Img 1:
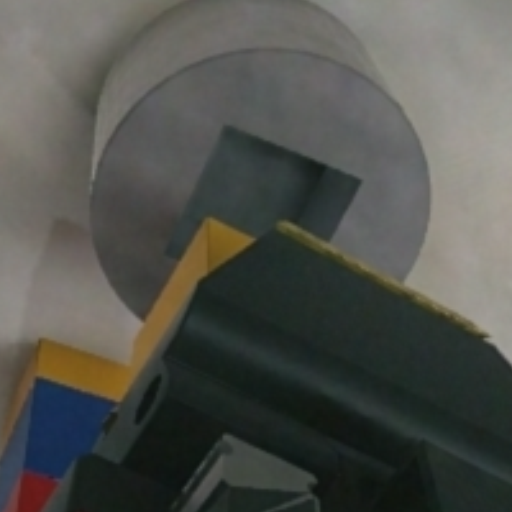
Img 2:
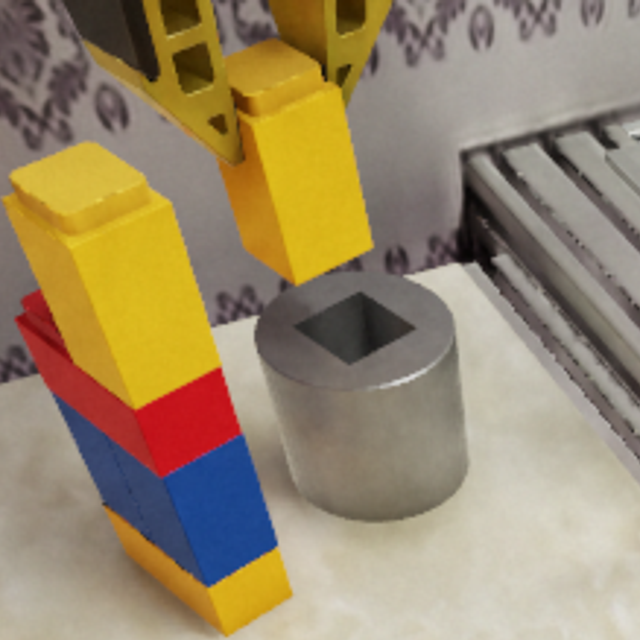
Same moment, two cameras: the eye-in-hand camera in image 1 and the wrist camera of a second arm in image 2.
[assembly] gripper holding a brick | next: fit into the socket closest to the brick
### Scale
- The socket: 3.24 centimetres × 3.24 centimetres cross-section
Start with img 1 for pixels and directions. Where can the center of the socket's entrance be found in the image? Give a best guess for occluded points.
(262, 217)

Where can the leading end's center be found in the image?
(240, 314)

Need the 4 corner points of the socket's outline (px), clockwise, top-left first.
(224, 123), (363, 179), (296, 303), (162, 255)

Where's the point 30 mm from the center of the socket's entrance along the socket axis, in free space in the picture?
(278, 286)

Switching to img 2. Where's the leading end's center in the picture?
(308, 248)

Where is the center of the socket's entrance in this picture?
(354, 327)

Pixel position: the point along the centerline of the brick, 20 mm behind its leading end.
(288, 169)

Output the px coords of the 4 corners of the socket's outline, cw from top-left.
(291, 326), (360, 291), (417, 328), (349, 365)

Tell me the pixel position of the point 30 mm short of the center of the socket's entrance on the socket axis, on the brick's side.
(334, 222)

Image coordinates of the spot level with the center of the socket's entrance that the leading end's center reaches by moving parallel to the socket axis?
(327, 336)

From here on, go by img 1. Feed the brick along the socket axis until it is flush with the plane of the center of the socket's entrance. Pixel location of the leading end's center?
(230, 255)

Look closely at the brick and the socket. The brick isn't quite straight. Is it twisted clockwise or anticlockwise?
clockwise

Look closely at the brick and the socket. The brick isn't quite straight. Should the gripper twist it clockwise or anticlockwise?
anticlockwise

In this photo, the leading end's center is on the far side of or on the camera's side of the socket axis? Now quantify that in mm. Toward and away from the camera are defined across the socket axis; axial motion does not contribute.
Far side, 7.2 mm

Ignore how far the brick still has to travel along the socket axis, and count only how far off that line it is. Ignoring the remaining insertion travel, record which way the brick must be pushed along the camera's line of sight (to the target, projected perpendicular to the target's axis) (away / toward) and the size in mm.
Toward, 7.2 mm

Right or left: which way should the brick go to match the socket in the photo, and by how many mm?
Right, 8.3 mm

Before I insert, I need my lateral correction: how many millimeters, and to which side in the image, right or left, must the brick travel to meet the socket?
8.3 mm, right

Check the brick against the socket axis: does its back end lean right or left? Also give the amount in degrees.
Left, 3 degrees

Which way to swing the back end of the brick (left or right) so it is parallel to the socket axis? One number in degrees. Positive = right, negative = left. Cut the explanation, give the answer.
+3

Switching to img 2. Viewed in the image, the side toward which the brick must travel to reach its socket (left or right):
Right

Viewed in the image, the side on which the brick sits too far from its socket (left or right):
Left
